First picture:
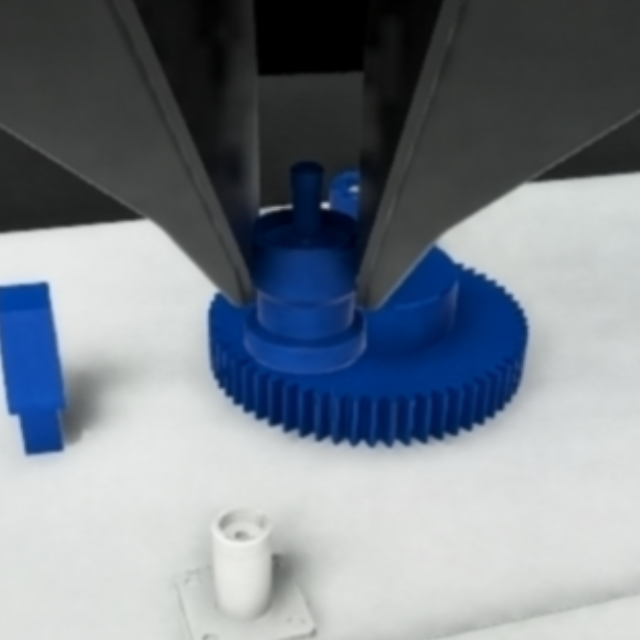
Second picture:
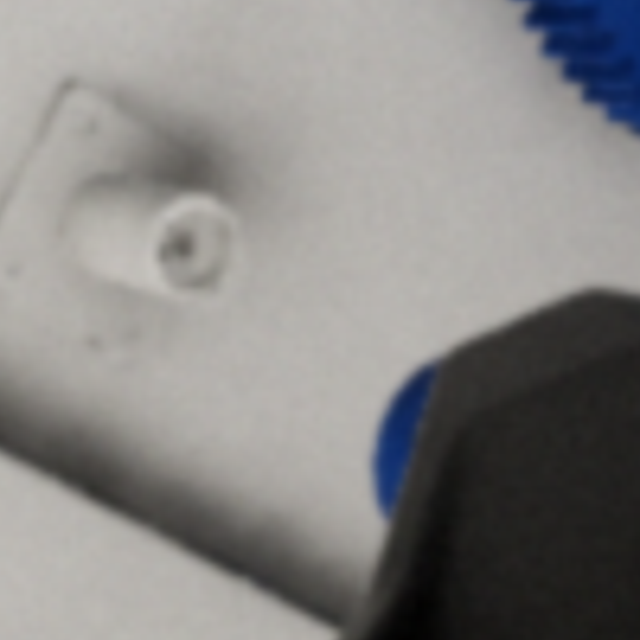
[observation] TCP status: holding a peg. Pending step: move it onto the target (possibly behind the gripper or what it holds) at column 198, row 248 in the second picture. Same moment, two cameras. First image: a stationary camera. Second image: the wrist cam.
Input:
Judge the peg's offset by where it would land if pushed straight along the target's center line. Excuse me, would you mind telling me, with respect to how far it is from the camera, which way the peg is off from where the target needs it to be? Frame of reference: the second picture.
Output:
Too far from the camera
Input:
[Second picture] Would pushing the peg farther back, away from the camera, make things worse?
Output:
Yes
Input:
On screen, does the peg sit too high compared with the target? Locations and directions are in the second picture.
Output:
No
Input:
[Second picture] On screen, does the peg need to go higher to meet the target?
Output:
Yes
